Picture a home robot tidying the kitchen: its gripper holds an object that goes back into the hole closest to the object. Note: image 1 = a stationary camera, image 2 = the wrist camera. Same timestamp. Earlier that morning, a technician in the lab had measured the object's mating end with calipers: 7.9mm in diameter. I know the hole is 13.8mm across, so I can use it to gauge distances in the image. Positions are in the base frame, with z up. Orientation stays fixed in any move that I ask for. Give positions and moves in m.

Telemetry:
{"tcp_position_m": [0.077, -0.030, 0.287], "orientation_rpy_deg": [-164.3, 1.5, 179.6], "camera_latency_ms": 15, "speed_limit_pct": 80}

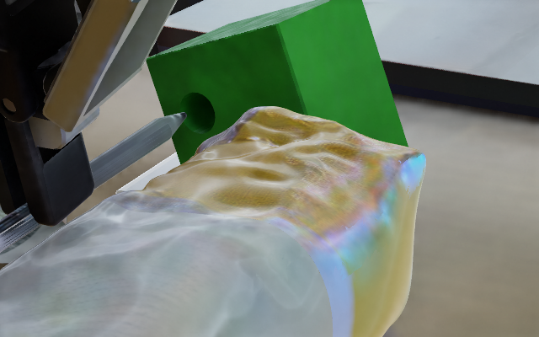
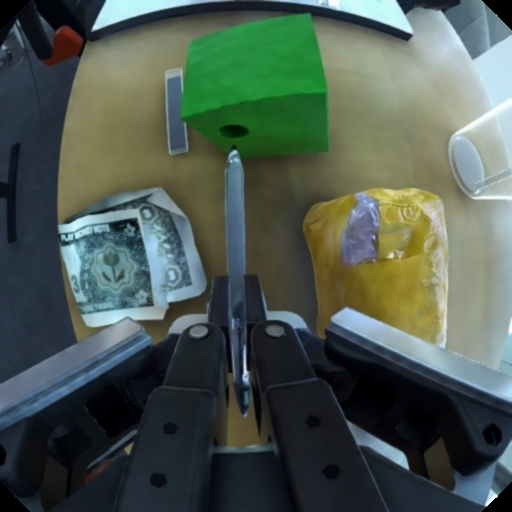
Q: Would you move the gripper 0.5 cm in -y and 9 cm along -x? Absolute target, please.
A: [-0.013, -0.035, 0.287]

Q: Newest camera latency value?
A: 15 ms
